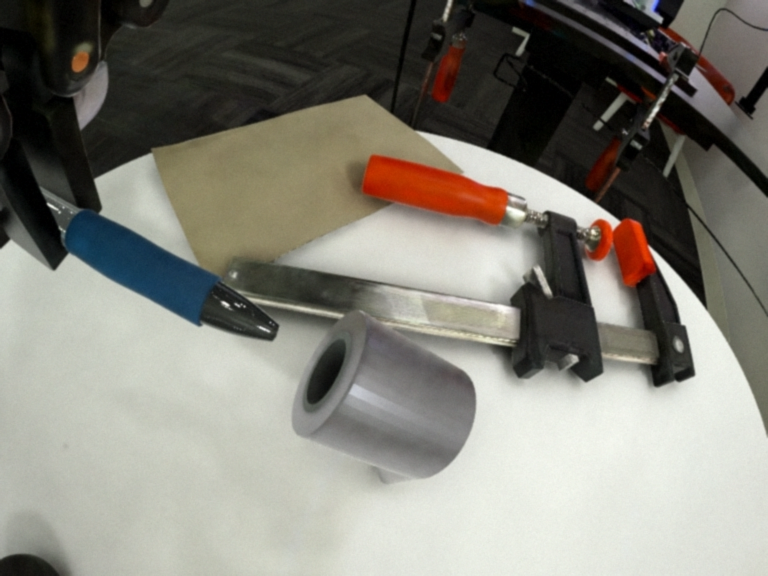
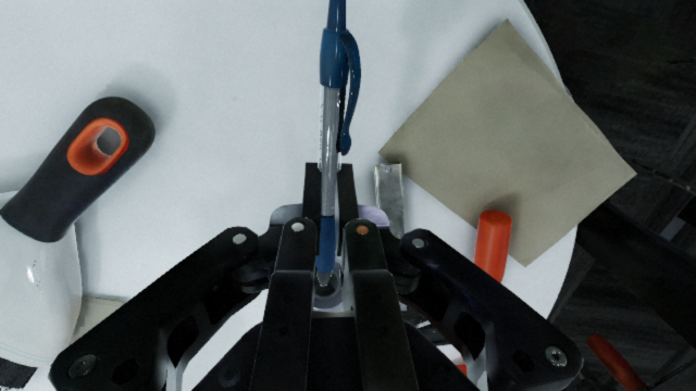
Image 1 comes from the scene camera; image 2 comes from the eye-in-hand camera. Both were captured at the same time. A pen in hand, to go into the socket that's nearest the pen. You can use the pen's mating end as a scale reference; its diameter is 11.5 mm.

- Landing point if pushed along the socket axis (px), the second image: (322, 294)

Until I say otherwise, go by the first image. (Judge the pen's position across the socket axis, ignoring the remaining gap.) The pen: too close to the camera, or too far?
Too close

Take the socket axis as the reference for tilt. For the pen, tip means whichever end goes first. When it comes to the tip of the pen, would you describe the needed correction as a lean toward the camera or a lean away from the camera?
Away
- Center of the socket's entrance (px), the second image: (323, 282)
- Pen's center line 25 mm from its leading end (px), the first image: (174, 282)
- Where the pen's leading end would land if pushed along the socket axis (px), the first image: (339, 367)
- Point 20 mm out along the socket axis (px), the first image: (250, 330)
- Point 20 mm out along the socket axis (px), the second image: (324, 267)

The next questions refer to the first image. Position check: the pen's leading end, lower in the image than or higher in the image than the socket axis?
Higher

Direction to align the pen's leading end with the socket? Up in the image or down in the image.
Down

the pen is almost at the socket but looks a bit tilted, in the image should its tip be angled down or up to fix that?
its tip should be angled down.
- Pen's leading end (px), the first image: (276, 334)
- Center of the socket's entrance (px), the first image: (325, 371)
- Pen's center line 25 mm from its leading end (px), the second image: (325, 253)
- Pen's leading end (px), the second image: (323, 283)

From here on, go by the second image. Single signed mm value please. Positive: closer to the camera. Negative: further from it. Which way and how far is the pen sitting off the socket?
8
